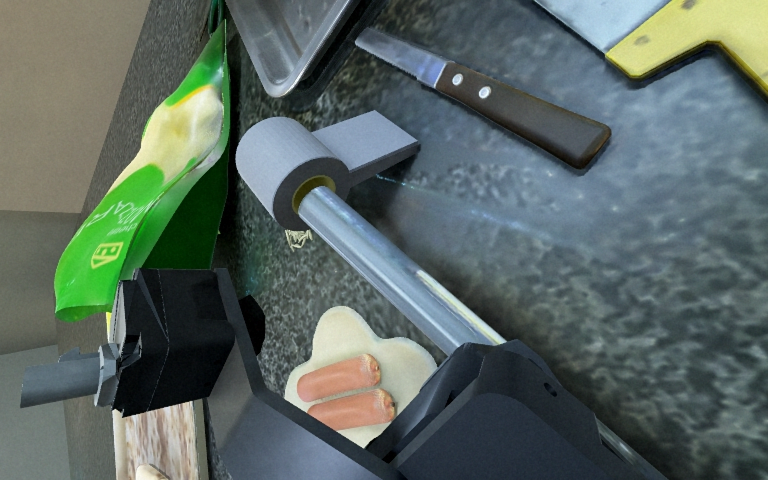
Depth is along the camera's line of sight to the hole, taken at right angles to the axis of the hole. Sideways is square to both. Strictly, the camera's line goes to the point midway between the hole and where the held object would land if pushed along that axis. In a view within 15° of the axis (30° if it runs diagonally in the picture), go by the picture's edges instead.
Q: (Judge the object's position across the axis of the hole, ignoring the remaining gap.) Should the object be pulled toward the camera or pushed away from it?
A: pushed

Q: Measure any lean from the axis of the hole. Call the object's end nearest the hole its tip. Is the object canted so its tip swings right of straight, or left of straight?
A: Left

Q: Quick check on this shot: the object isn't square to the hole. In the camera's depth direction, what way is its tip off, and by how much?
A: Toward the camera, 10°

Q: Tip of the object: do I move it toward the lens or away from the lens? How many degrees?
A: Away from the lens, 10°

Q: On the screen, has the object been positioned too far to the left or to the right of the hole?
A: It has been positioned too far to the left.

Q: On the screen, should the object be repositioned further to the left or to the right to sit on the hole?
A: It should be repositioned further to the right.

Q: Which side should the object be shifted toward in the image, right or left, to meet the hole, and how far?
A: Right, 2 mm
